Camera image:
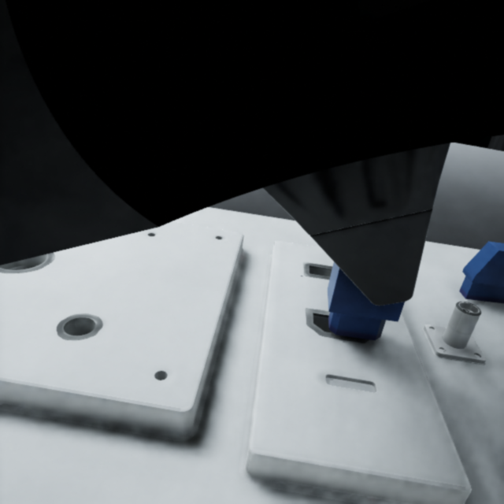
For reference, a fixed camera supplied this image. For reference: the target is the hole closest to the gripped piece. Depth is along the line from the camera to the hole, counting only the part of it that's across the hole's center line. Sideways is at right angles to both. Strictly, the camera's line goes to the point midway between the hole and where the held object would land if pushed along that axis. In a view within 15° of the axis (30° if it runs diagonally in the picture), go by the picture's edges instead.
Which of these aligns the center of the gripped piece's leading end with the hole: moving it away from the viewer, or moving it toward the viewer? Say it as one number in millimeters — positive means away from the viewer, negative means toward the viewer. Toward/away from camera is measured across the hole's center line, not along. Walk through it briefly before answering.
Lower end at [354, 329], hole at [340, 325]
Gap along the axis ≈ 1.5 mm
Pushed straight in, it lands at [353, 333]
Its miss has a component of 3.5 px toward the viewer
Scale that way ≈ 1.67 px/mm
Offset = 3.5 / 1.67 = 2.1 mm
Final answer: 2.1

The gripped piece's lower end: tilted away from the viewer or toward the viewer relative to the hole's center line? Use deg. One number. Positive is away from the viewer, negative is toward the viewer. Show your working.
If it were straight, the gripped piece would be seen about 56° from end-on
It's seen about 52° from end-on
Its rear end leans 56 - 52 = 4° toward the viewer, so its lower end points away from the viewer
Final answer: 4

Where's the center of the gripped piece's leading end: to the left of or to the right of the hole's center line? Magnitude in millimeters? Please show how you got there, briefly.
Lower end at [354, 329], hole at [340, 325]
Gap along the axis ≈ 1.5 mm
Pushed straight in, it lands at [353, 333]
Its miss has a component of 14.4 px to the right
Scale that way ≈ 3.08 px/mm
Offset = 14.4 / 3.08 = 4.7 mm
Final answer: Right, 4.7 mm
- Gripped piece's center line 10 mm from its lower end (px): [361, 305]
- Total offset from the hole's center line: 5.1 mm
